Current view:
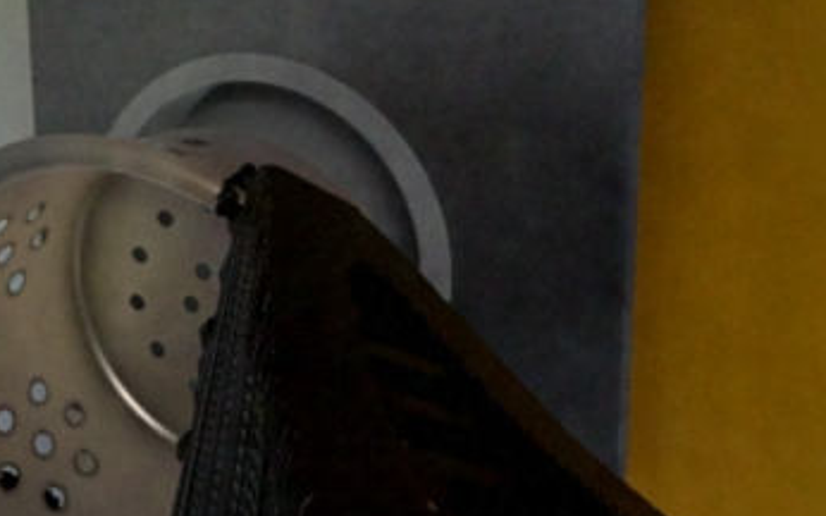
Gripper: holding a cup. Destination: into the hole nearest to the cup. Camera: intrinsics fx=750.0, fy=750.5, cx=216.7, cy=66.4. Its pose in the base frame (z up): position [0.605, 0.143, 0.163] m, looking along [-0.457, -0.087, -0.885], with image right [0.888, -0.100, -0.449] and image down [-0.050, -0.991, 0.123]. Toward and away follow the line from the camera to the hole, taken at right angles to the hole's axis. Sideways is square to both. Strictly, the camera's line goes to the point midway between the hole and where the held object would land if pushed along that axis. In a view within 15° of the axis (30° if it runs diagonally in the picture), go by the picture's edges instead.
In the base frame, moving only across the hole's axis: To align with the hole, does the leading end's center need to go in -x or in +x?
-x
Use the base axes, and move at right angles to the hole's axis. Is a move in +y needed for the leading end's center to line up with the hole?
no
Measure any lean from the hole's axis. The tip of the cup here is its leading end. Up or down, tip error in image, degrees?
Up 3°
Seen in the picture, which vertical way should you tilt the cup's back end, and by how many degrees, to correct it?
Up, 3°
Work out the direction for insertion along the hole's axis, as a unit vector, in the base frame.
[0.00, 0.00, -1.00]
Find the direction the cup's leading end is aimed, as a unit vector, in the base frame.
[-0.04, 0.05, -1.00]
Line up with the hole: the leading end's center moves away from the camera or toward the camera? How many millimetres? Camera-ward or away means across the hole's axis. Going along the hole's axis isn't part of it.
away, 7 mm
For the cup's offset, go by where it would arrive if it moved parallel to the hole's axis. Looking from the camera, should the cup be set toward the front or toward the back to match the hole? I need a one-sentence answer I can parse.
It should be set toward the back.
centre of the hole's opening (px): [250, 246]
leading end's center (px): [228, 304]
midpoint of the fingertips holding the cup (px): [128, 359]
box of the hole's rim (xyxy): [111, 81, 420, 408]
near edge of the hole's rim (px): [369, 142]
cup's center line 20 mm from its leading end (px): [170, 369]
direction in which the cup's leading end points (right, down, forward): [0.41, -0.17, 0.90]
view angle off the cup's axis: 36°
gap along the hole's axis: 29 mm
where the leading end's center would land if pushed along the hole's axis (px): [291, 245]
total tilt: 3°
